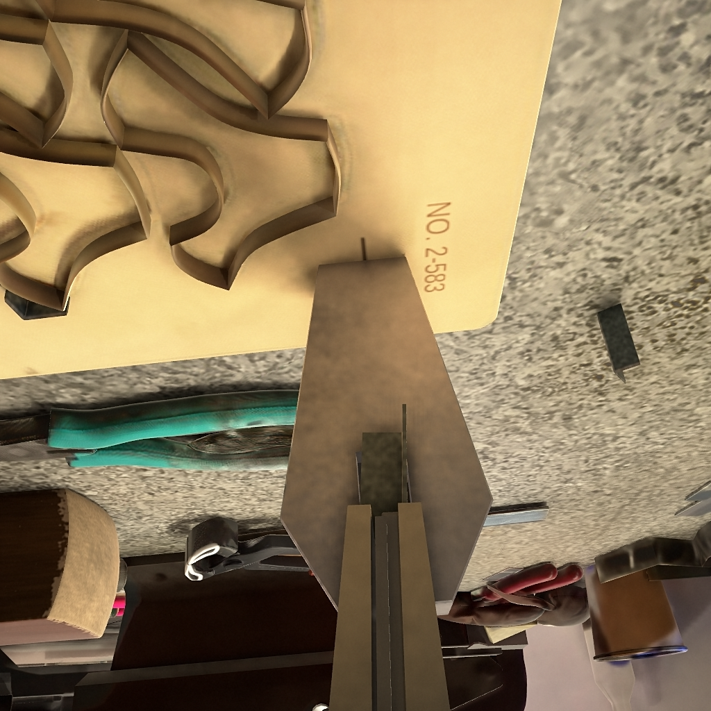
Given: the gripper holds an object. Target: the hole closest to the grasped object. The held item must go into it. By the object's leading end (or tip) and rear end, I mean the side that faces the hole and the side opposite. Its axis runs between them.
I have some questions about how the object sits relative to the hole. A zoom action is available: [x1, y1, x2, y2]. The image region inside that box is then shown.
[320, 380, 580, 640]
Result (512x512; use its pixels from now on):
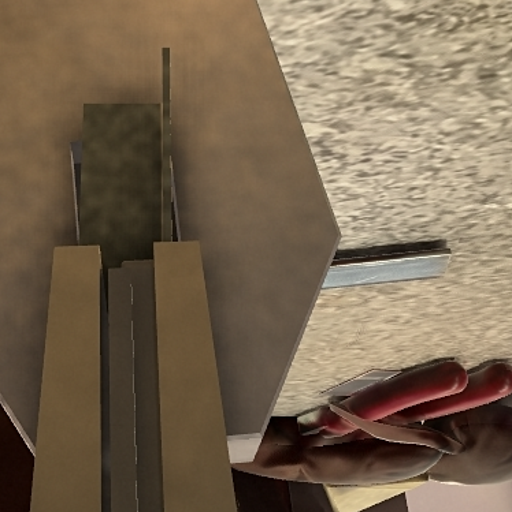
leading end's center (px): x=125, y=211
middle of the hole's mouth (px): x=130, y=253
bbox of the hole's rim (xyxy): [69, 133, 196, 385]
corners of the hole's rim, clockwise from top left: x=69, y=141, x=168, y=133, x=196, y=375, x=88, y=385
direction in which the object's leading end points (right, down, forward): [0.07, 0.60, 0.80]
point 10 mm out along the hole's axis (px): x=128, y=225
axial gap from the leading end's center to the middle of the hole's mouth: 0.0075 m
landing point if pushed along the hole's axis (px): x=127, y=233

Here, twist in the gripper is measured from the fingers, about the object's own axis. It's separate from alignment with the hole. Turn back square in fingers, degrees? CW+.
-2.2°

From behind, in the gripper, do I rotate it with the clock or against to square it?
against

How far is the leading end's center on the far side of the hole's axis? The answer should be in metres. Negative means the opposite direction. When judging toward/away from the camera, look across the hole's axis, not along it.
0.0022

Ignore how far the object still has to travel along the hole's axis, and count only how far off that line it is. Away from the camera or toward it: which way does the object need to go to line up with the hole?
toward

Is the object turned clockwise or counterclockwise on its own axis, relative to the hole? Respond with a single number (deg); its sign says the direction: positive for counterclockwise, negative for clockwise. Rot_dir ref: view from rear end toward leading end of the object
-5.8

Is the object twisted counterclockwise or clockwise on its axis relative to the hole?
clockwise

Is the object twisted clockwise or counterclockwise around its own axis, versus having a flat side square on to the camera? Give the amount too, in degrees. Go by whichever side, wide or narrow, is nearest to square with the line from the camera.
clockwise, 4.6 deg

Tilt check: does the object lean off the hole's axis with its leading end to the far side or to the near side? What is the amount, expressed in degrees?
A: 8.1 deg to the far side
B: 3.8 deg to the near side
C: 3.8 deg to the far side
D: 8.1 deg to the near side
D

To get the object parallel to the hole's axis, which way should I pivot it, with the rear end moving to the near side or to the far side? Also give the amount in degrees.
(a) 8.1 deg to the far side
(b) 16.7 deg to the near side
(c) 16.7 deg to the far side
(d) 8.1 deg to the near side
d
